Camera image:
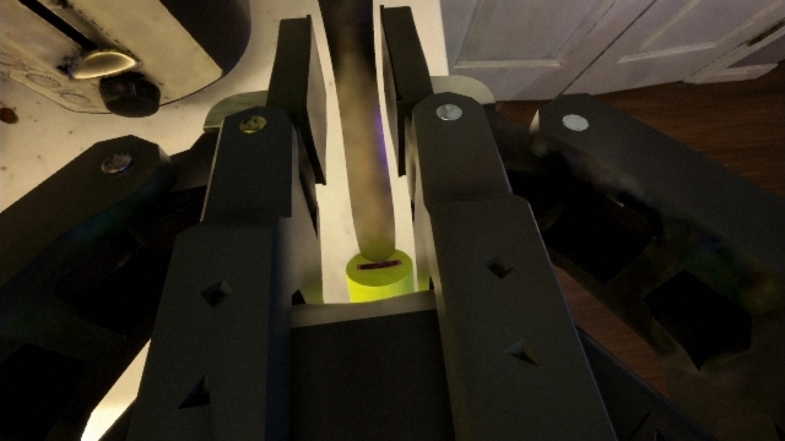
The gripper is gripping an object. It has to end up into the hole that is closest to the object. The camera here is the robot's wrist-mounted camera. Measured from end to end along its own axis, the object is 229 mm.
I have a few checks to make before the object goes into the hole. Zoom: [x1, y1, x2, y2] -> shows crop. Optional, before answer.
[260, 150, 430, 320]
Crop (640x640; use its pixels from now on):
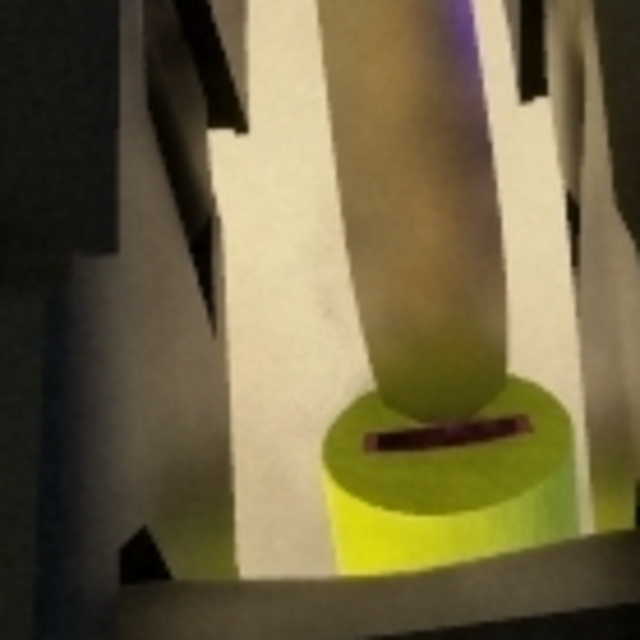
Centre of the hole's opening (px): (447, 436)
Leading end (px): (446, 416)
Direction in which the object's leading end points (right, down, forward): [0.04, 0.60, 0.80]
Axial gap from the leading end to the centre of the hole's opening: 4.3 mm
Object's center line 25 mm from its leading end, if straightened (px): (427, 247)
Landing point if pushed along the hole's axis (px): (449, 443)
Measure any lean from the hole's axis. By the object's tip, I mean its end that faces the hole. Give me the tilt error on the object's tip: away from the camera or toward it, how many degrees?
Away from the camera, 25.3°
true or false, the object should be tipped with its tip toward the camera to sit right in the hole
true
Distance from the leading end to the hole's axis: 1.7 mm
